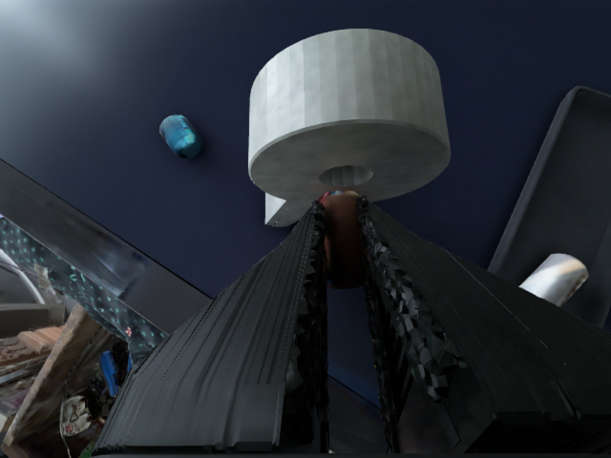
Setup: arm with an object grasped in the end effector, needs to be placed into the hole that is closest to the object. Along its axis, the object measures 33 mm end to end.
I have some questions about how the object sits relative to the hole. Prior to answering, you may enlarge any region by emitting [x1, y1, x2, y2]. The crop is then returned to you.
[240, 110, 410, 280]
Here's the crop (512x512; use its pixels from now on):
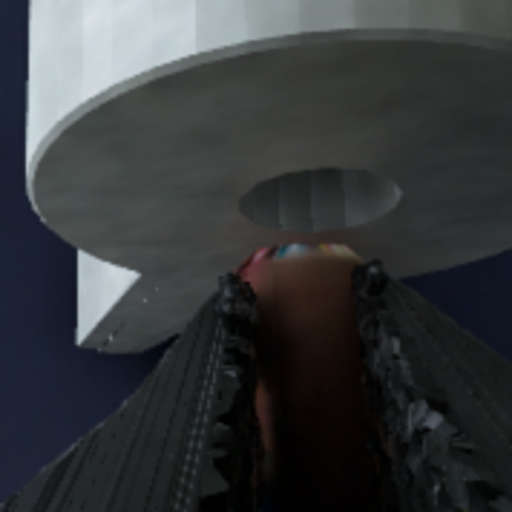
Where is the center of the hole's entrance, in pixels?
(319, 202)
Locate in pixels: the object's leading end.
(298, 251)
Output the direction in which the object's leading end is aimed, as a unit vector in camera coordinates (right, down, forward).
[-0.05, -1.00, 0.04]
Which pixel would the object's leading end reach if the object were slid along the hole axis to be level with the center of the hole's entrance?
(297, 233)
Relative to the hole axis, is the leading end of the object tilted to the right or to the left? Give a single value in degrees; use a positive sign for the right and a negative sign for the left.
0
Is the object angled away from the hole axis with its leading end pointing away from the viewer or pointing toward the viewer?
toward
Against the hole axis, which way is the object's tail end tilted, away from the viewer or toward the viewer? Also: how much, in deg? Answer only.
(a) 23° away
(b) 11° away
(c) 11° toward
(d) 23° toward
b
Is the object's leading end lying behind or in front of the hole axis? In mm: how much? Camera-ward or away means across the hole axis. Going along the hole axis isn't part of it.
behind, 8.8 mm
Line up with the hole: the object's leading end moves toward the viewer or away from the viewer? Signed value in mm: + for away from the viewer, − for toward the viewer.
-8.8
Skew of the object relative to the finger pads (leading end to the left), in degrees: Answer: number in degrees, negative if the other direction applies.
0
